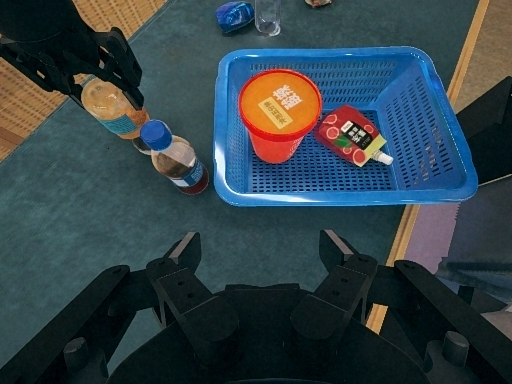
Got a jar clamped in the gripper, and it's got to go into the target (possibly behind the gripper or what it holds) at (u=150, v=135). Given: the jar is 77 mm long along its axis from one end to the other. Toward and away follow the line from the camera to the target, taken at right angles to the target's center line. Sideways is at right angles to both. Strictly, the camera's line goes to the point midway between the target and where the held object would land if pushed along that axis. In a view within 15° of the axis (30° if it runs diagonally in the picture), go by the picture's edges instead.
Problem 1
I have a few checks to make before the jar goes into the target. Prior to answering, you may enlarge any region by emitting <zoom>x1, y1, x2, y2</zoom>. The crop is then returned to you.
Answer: <zoom>60, 50, 180, 170</zoom>
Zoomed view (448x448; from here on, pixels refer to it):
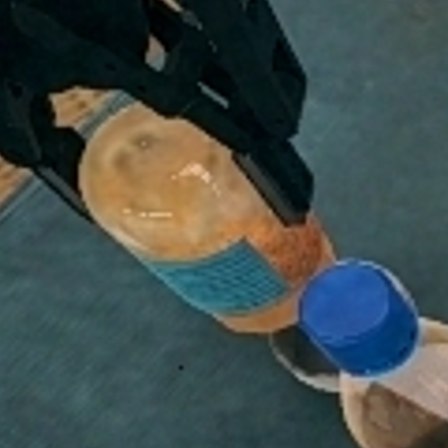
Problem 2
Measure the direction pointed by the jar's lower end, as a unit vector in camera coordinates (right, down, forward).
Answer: [0.02, 0.32, 0.95]
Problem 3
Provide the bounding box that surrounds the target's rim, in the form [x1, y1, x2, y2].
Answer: [274, 263, 402, 374]
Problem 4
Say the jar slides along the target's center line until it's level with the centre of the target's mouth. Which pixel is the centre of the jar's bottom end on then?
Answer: (299, 306)
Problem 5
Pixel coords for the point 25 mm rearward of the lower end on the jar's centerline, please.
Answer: (236, 240)
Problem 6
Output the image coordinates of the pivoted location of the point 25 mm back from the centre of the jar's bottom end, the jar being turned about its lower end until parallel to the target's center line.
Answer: (236, 240)
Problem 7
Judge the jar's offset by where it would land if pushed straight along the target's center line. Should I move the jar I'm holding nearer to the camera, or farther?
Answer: I should move it nearer.
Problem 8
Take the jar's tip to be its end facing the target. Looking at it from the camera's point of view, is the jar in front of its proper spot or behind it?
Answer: behind
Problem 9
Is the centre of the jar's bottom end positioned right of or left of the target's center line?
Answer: left
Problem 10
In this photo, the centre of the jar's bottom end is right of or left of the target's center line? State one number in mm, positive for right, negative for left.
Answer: -10.6
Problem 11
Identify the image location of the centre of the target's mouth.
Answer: (338, 318)
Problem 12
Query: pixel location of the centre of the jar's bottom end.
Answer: (270, 276)
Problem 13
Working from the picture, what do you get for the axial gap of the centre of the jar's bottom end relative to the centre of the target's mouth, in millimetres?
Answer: 24.4 mm
